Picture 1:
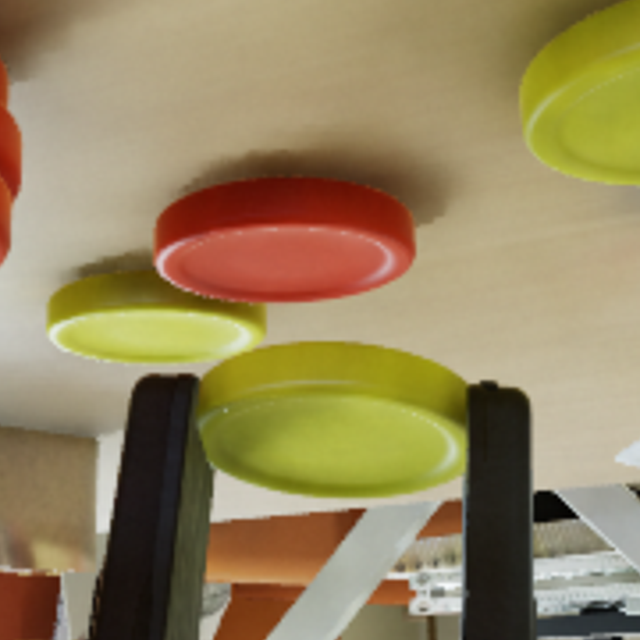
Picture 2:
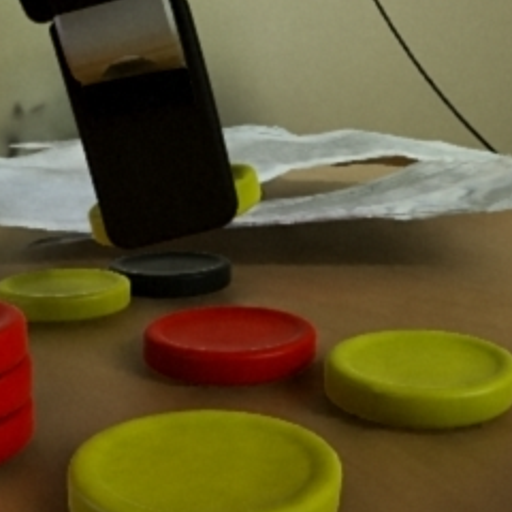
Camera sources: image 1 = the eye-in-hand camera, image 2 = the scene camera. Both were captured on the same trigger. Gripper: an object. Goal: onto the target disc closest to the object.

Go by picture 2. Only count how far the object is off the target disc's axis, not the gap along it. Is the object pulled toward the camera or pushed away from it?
pushed

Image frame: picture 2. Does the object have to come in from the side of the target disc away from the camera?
Yes

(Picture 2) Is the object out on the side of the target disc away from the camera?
Yes

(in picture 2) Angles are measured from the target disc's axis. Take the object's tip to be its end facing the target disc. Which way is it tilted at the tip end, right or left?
right

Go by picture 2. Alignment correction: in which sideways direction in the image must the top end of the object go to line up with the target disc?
Right

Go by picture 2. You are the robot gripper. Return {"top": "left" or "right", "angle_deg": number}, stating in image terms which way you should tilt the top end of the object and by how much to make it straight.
{"top": "right", "angle_deg": 12}

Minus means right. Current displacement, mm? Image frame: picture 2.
9.1 mm

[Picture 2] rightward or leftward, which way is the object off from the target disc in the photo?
leftward

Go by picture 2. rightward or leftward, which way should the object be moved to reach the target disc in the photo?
rightward

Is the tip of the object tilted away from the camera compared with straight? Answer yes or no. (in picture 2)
yes

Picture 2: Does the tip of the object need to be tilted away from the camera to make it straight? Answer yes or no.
no
